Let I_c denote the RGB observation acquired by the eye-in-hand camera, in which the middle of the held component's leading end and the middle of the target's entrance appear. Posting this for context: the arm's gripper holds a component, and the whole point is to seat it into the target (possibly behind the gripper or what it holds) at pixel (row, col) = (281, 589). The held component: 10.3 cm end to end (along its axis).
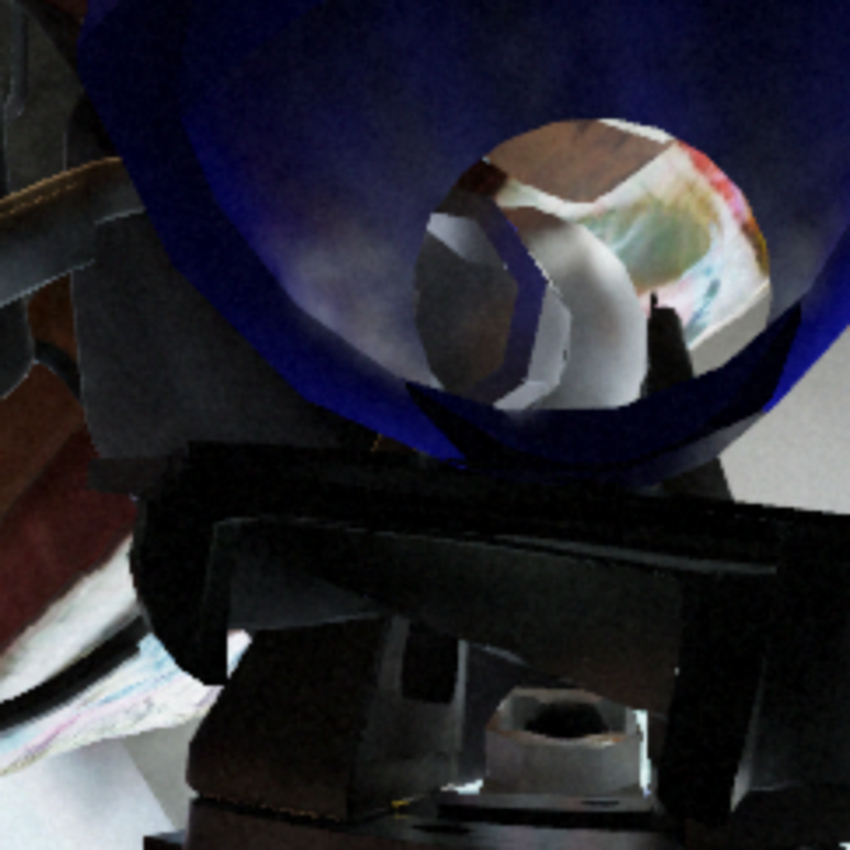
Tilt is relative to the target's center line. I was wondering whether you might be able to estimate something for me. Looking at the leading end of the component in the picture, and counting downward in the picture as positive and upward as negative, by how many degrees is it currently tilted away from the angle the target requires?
+8.7°

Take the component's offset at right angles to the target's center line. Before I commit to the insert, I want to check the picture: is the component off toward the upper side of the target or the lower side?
It's off toward the upper side in the picture.

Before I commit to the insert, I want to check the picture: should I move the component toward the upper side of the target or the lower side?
Move it toward the lower side in the picture.

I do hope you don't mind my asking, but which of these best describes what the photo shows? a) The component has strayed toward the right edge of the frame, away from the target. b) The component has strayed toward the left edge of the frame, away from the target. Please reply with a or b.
b
